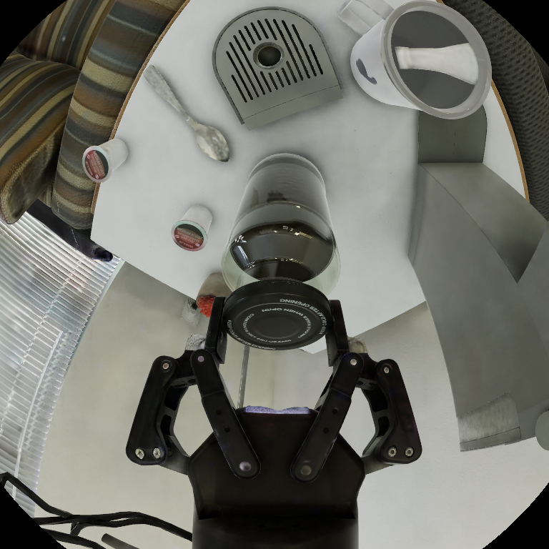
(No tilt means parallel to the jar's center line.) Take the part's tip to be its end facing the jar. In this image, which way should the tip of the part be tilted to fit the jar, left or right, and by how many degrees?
Right, 3 degrees

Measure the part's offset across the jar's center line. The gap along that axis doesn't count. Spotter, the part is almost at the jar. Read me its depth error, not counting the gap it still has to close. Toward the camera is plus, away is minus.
+4.9 mm
